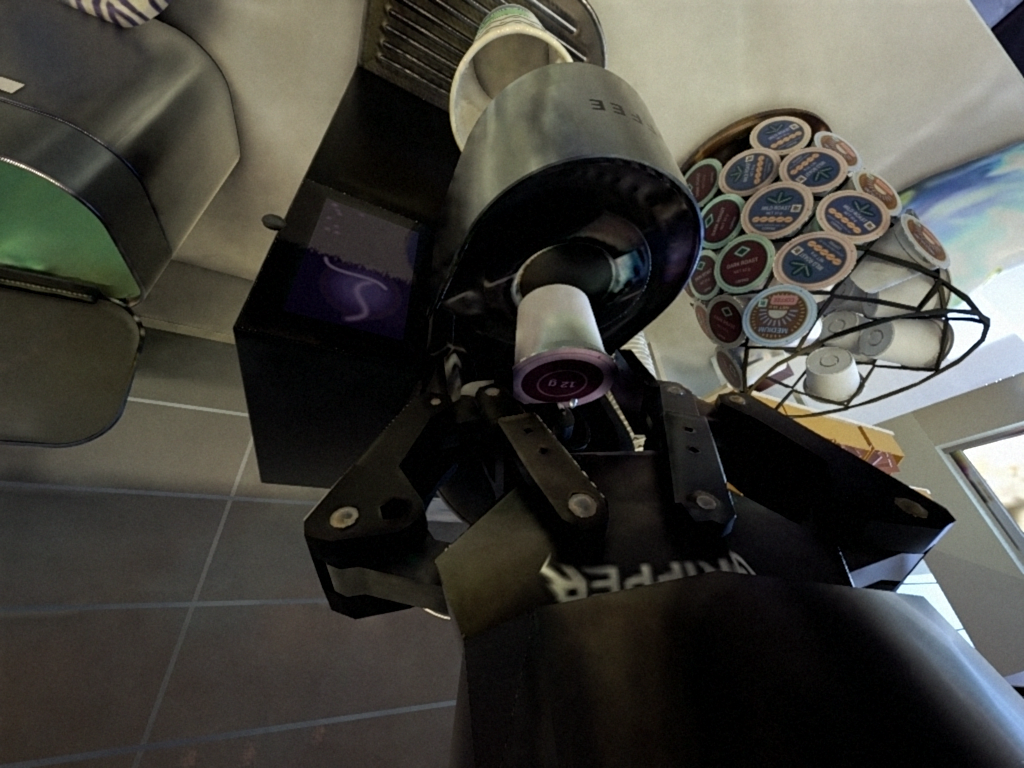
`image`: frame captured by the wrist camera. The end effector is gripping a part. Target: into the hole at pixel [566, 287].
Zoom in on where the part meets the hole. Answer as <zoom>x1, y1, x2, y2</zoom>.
<zoom>450, 170, 710, 430</zoom>
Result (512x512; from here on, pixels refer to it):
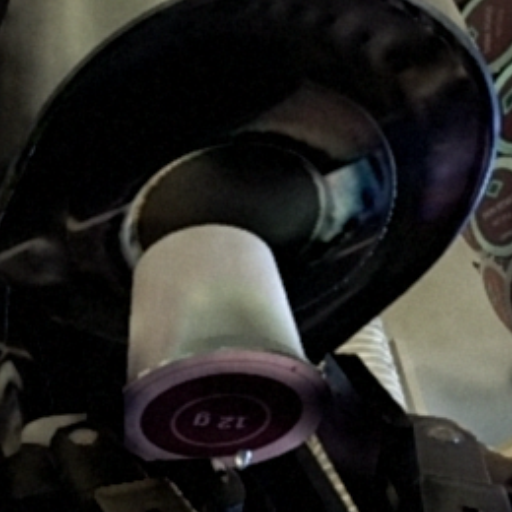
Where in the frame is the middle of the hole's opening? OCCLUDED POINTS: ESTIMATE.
(228,232)
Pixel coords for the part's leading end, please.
(203,275)
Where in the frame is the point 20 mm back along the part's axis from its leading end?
(210,336)
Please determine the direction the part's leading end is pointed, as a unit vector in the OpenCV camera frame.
[-0.03, -0.85, 0.52]
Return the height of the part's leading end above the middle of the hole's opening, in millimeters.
9.4
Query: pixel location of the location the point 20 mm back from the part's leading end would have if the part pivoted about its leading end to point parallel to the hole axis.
(211,335)
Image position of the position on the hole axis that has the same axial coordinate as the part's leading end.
(233,258)
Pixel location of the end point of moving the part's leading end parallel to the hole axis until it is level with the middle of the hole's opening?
(199,250)
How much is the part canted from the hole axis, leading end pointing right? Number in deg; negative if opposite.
+1
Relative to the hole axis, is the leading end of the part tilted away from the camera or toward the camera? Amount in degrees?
0°
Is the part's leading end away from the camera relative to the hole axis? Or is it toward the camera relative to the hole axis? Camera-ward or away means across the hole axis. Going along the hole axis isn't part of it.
away
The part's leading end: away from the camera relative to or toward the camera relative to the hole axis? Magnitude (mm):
4.5 mm away
